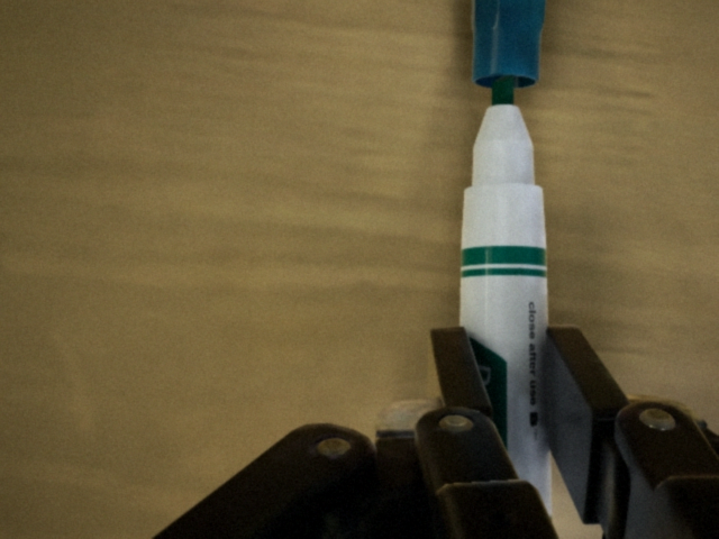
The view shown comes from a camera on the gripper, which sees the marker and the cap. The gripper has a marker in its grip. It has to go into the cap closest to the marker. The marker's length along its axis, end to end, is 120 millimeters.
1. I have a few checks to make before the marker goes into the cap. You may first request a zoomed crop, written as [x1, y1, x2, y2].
[380, 0, 570, 190]
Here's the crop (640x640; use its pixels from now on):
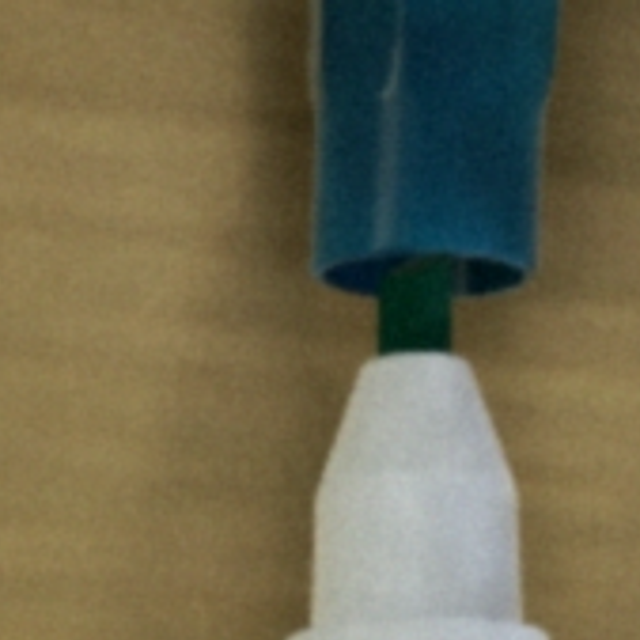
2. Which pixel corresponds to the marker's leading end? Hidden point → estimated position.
[420, 249]
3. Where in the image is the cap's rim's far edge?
[422, 298]
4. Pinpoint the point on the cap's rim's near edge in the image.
[424, 253]
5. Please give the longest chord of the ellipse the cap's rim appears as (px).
203
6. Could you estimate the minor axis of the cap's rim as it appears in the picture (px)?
45
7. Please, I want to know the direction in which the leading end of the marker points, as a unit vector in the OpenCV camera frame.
[0.01, -1.00, 0.09]
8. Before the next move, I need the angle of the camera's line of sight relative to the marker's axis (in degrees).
72.2
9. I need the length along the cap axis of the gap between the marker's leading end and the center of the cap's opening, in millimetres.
0.5
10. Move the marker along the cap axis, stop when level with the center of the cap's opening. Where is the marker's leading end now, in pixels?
[421, 240]
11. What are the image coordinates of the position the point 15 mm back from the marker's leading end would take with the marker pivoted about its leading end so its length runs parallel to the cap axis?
[412, 493]
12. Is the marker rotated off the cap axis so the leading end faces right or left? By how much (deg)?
2.2° left
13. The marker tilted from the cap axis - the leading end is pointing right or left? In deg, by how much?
2.2° left
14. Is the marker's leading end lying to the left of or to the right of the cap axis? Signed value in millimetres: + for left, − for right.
0.2
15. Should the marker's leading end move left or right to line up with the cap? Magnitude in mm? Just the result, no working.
0.2 mm right
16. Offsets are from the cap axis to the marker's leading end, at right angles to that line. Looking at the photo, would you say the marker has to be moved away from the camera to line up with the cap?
Yes
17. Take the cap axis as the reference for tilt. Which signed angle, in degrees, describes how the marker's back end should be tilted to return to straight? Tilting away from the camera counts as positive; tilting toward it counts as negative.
+4.7°
